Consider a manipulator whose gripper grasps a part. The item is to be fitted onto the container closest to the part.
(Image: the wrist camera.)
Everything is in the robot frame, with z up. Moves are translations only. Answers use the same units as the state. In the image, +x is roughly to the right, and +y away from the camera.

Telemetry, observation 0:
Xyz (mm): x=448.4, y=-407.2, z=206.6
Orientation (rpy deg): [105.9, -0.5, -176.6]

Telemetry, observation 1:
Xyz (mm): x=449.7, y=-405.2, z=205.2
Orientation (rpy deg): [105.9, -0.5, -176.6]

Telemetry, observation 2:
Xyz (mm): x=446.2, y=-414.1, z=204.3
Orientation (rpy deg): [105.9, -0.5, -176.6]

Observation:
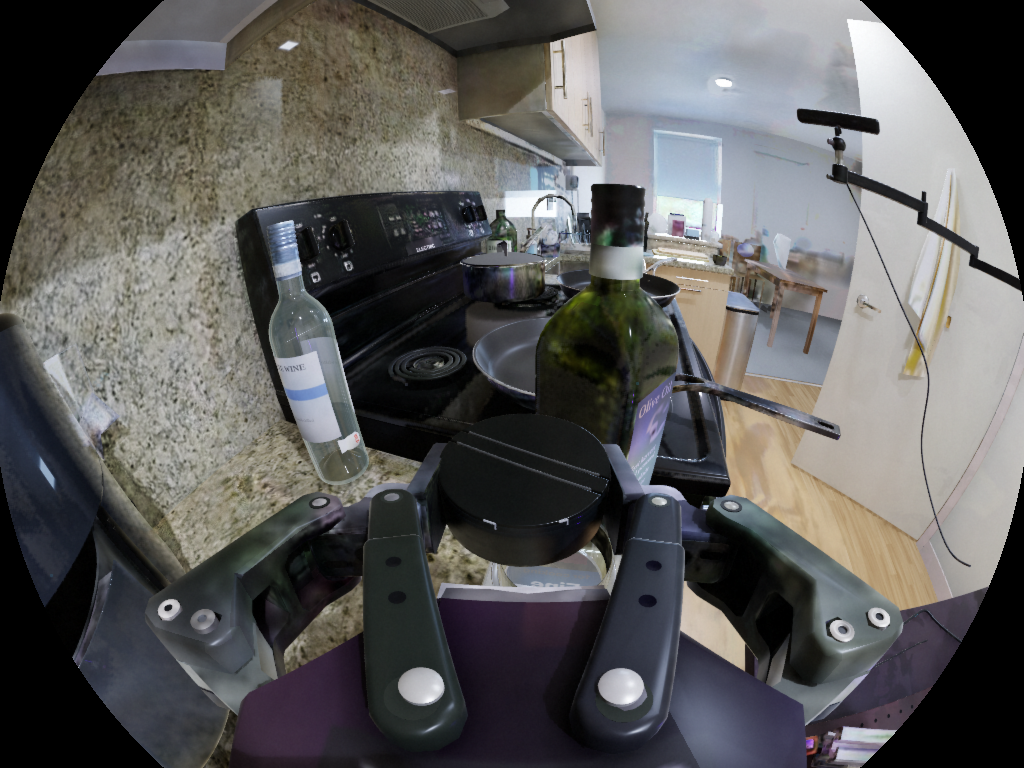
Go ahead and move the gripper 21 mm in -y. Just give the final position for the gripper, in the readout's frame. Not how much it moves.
x=446.2, y=-435.1, z=204.3
